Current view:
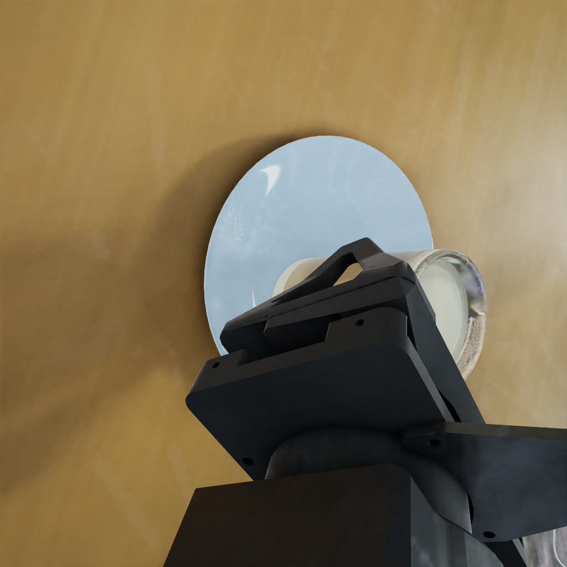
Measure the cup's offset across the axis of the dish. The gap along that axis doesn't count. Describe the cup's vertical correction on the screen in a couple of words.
Move it up
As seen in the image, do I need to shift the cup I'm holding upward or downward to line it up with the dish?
upward
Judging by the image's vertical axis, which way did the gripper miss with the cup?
Down
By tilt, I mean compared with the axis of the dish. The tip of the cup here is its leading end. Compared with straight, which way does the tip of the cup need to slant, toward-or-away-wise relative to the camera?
Away from the camera
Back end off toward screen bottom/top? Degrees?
Toward screen top, 3.8°
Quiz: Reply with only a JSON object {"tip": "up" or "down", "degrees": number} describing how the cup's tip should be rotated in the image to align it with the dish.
{"tip": "up", "degrees": 3.8}
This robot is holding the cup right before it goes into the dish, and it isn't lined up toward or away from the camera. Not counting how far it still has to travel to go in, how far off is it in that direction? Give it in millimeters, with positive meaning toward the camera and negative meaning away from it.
+19.8 mm
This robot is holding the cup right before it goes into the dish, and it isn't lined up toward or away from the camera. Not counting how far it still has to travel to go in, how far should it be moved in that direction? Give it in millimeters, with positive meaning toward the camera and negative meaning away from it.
-19.8 mm
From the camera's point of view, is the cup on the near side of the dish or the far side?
The near side.
